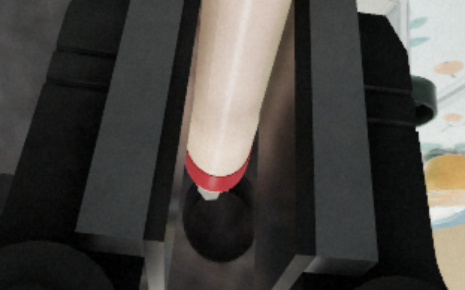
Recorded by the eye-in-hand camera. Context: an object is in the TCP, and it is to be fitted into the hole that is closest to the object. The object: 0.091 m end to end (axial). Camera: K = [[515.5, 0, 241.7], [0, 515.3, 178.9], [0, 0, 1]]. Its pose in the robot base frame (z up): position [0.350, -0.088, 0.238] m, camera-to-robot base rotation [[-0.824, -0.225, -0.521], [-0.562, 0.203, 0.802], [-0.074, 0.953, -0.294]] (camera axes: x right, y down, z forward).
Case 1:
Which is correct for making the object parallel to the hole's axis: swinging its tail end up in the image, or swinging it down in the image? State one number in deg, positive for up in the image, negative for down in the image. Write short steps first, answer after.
Leading end at (210, 185)
30 mm back along its center line: (227, 95)
If it were straight, that would be at (210, 127)
The difference has a component of 33.9 px up in the image
At about 6.31 px/mm, that's 33.9 / 6.31 = 5.4 mm
Its tail end leans asin(5.4 / 30) = 10° that way, so its leading end points down in the image
=> -10
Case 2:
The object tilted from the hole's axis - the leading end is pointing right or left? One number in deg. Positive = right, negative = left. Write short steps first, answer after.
Leading end at (210, 185)
30 mm back along its center line: (227, 95)
If it were straight, that would be at (210, 127)
The difference has a component of 16.0 px right
At about 6.88 px/mm, that's 16.0 / 6.88 = 2.3 mm
Its tail end leans asin(2.3 / 30) = 4° that way, so its leading end points left
=> -4
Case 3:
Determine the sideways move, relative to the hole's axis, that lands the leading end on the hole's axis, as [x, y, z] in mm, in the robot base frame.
[-2.3, -1.4, 4.7]
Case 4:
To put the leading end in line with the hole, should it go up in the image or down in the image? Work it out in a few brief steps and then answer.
Leading end at (210, 185), hole at (221, 213)
Gap along the axis ≈ 3.6 mm
Pushed straight in, it lands at (210, 190)
Its miss has a component of 23.0 px up in the image
Scale that way ≈ 4.74 px/mm
Offset = 23.0 / 4.74 = 4.9 mm
=> down
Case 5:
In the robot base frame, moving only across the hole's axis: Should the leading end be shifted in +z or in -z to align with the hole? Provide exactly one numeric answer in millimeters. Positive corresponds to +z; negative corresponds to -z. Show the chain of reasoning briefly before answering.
Move right ≈ 2.3 mm, along [-0.86, -0.51, -0.07]
Move down in the image ≈ 4.8 mm, along [-0.06, -0.04, 1.00]
z: 2.3 × -0.07 + 4.8 × 1.0 = 4.6 mm
=> 4.6
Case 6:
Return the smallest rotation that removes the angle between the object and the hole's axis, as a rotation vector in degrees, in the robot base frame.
[-9, -5, 4]
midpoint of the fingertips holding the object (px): (236, 48)
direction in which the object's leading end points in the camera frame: [-0.13, 0.45, 0.88]
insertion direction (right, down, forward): [-0.06, 0.29, 0.96]
